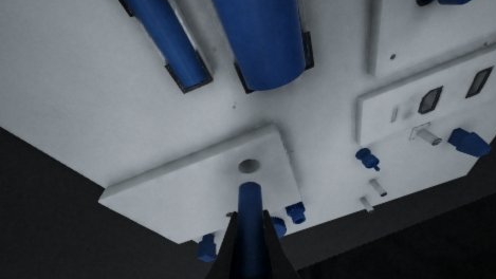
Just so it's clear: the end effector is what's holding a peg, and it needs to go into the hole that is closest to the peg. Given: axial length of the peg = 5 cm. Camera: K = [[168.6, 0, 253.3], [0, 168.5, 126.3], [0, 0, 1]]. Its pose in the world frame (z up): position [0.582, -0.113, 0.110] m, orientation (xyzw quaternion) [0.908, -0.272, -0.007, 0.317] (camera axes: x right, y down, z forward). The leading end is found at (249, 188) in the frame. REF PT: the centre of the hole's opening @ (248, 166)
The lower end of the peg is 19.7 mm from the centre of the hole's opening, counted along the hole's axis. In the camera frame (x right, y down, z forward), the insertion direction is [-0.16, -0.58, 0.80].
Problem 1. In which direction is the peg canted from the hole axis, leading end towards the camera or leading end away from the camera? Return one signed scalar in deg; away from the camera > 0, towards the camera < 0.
2

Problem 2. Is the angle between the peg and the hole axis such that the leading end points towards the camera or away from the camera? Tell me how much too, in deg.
Away, 2°

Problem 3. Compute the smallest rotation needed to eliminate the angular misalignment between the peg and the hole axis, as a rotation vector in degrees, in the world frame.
[4, 5, 0]
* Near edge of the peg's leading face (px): (248, 181)

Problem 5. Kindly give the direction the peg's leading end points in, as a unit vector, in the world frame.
[0.09, -0.07, -0.99]
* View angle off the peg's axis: 55°

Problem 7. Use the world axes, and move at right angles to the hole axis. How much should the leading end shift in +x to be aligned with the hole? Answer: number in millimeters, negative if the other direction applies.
2

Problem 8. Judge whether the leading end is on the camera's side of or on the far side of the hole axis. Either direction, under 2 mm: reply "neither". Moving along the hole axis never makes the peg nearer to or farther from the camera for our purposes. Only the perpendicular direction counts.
neither

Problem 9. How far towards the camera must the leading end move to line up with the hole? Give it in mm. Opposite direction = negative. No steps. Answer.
0
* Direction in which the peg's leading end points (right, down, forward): [-0.04, -0.57, 0.82]
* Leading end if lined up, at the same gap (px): (252, 188)

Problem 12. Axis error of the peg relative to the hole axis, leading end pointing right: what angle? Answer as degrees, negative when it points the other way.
7

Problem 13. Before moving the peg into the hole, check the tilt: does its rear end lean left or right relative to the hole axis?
Left
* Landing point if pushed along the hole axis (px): (246, 166)
